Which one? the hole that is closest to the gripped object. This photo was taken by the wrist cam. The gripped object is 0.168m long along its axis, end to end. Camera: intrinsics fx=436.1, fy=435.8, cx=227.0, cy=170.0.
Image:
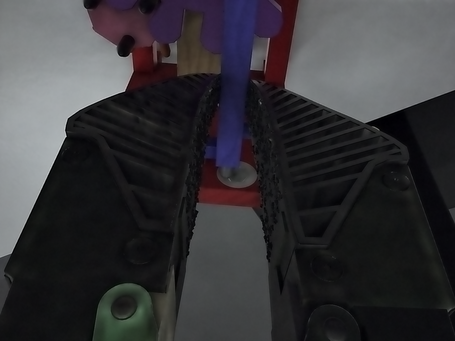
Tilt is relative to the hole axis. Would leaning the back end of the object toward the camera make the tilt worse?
Yes

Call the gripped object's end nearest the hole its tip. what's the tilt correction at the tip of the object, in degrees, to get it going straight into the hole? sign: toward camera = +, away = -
+5°

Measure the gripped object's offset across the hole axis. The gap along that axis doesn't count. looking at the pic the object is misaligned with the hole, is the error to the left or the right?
to the left

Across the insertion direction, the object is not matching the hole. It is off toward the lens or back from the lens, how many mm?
Toward the lens, 4 mm.

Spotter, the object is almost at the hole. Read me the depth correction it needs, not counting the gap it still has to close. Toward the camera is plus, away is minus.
-4 mm

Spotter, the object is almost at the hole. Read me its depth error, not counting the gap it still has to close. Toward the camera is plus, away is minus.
+4 mm
